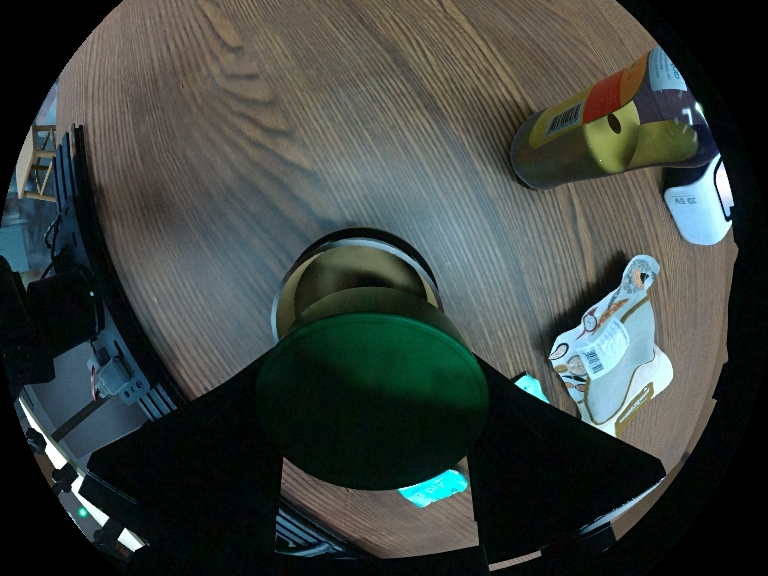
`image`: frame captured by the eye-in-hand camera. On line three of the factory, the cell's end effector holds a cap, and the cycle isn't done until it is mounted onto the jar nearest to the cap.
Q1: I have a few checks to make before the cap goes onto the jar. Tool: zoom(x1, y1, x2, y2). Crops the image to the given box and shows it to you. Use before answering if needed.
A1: zoom(160, 140, 580, 560)
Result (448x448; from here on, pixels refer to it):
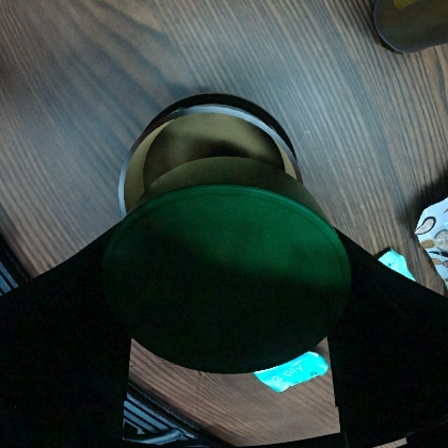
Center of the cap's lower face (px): (227, 258)

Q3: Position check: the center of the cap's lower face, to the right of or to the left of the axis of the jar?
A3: Right

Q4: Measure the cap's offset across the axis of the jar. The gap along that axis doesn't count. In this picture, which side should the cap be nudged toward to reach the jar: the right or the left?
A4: It should be nudged toward the left.
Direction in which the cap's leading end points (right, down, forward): [-0.01, -0.23, 0.97]

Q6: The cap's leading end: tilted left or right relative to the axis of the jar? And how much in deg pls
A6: 1 deg right

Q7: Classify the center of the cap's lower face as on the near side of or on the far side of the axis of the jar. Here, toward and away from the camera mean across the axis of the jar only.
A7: Far side
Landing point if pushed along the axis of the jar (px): (227, 254)

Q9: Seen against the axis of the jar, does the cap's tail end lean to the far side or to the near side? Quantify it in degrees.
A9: 1 deg to the far side
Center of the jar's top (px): (209, 203)
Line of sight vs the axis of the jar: 22 deg
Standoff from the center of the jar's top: 2.5 mm
